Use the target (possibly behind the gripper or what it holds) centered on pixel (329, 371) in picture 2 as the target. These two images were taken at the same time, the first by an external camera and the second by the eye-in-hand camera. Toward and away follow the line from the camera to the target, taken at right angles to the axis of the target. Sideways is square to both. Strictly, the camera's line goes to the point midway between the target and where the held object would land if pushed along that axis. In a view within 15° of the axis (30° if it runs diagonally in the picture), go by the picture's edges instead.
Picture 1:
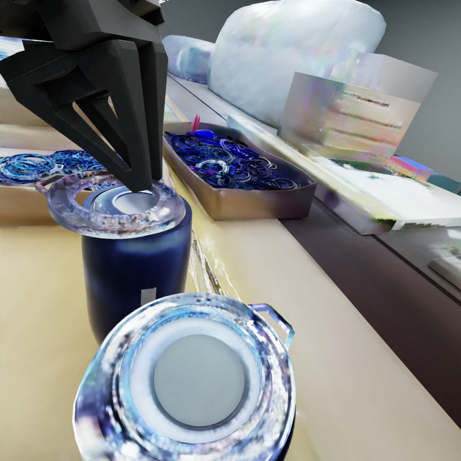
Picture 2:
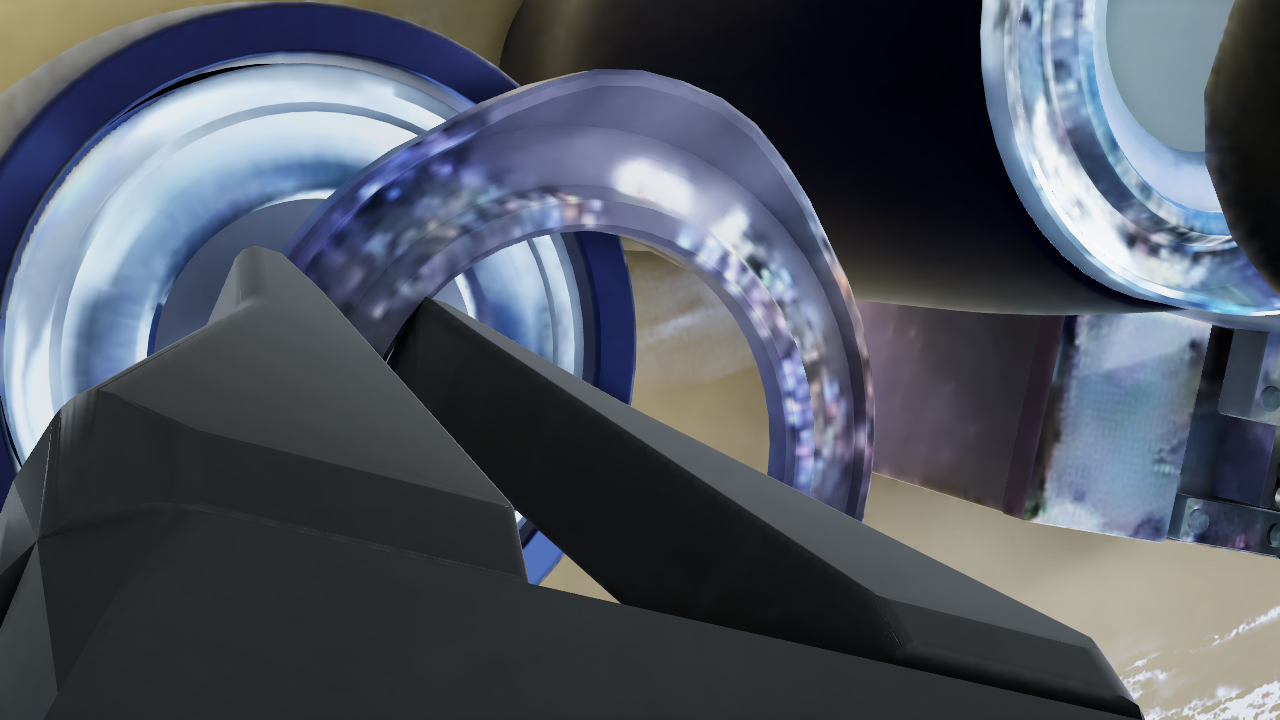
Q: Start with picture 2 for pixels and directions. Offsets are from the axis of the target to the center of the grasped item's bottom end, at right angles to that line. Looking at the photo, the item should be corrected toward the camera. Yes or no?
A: Yes

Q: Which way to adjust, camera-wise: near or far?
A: Near.
